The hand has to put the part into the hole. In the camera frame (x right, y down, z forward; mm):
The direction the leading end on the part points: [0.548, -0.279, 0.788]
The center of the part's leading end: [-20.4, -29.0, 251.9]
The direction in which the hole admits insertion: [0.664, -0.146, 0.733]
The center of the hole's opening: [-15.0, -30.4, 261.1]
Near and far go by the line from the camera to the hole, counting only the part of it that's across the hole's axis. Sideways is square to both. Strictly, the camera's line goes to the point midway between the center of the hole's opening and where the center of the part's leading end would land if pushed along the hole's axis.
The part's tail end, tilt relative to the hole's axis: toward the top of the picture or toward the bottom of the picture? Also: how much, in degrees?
8° down
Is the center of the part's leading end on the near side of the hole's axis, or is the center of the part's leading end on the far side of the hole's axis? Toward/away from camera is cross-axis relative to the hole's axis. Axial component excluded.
Near side
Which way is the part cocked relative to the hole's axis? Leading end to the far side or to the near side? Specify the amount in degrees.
7° to the far side
